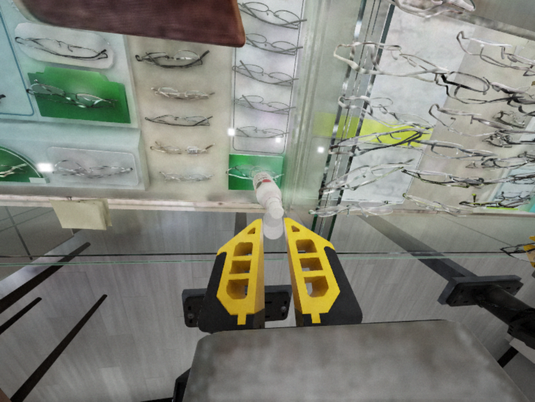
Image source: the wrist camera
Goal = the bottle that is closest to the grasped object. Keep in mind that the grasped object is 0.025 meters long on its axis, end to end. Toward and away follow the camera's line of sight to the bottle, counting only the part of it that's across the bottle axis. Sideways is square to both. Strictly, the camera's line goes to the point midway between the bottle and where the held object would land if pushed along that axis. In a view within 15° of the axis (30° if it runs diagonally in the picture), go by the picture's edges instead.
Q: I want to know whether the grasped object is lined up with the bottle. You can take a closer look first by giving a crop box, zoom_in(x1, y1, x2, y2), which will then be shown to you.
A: zoom_in(200, 170, 300, 270)
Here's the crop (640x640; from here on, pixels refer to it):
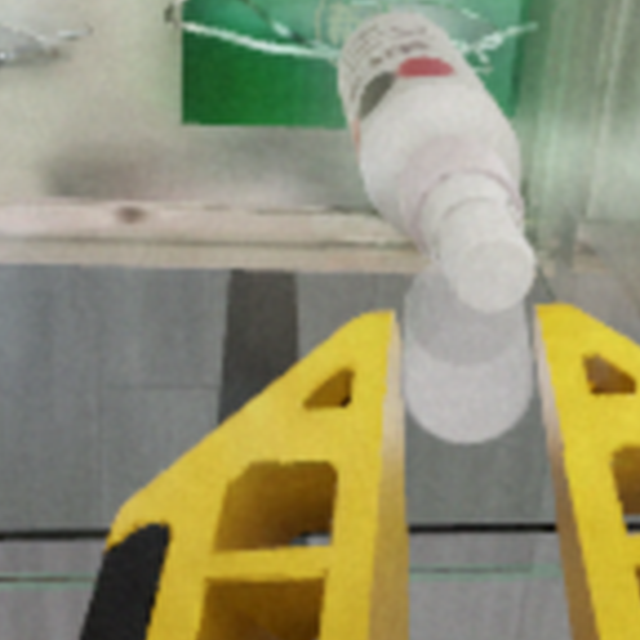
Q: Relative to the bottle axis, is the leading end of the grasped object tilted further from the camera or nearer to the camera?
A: further
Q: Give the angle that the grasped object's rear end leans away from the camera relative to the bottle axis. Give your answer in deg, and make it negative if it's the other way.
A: -9.9
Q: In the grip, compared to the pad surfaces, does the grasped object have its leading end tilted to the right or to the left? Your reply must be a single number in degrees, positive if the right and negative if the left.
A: 0.0
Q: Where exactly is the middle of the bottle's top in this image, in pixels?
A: [493, 275]
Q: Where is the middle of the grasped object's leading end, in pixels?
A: [464, 310]
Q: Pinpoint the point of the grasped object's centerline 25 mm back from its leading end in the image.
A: [466, 386]
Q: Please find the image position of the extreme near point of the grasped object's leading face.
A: [443, 257]
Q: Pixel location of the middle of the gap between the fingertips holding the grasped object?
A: [461, 324]
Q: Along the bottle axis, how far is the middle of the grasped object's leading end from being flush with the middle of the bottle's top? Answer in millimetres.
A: 5.7 mm
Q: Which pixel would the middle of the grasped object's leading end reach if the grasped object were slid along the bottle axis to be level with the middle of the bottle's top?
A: [457, 292]
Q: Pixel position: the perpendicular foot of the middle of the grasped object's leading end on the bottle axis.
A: [501, 293]
